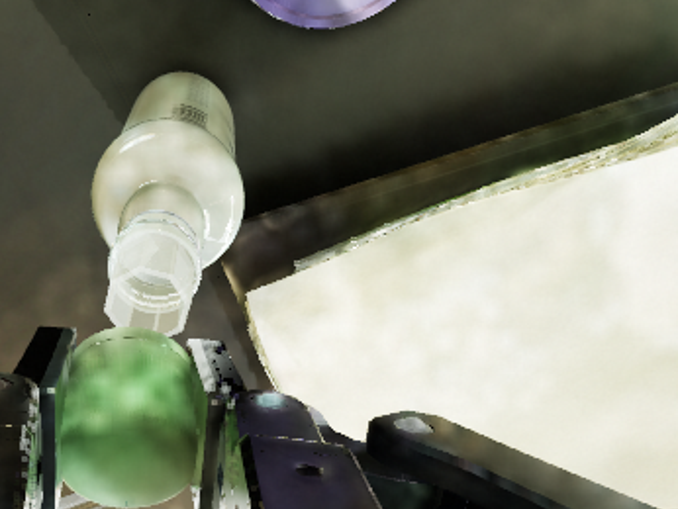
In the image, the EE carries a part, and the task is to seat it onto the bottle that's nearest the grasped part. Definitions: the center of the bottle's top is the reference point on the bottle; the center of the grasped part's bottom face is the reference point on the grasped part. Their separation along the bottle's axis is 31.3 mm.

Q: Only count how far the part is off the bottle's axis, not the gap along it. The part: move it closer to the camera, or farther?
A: Farther
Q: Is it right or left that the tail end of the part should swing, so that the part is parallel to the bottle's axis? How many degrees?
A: 6 deg left
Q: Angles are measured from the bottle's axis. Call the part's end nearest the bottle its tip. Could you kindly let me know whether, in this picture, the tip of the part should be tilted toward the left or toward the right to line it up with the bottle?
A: The tip should be tilted toward the right.
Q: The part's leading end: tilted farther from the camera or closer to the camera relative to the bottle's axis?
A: Closer
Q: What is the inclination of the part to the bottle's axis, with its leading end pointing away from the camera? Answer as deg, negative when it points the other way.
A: -4
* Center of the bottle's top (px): (147, 306)
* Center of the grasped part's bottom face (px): (130, 378)
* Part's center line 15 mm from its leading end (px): (128, 432)
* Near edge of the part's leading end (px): (141, 326)
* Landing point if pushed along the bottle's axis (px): (146, 300)
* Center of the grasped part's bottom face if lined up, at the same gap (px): (132, 384)
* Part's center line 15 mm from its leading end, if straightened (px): (121, 427)
